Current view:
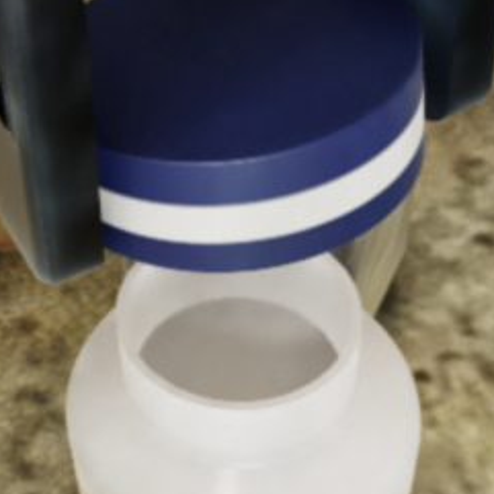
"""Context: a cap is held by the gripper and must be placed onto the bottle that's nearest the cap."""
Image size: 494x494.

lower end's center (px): (228, 149)
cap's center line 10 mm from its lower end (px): (221, 73)
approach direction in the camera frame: [0.16, 0.69, 0.70]
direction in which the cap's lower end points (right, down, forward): [0.21, 0.76, 0.62]
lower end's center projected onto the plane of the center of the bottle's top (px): (232, 324)
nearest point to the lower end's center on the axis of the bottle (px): (233, 133)
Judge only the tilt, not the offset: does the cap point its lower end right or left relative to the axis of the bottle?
right
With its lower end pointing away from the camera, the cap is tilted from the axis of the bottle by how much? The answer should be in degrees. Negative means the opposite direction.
-5
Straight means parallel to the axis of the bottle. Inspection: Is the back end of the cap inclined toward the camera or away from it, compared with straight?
The back end is inclined 5° away from the camera.
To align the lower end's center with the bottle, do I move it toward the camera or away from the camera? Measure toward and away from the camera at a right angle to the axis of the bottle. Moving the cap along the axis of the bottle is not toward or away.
away
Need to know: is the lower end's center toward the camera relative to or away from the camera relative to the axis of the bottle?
toward
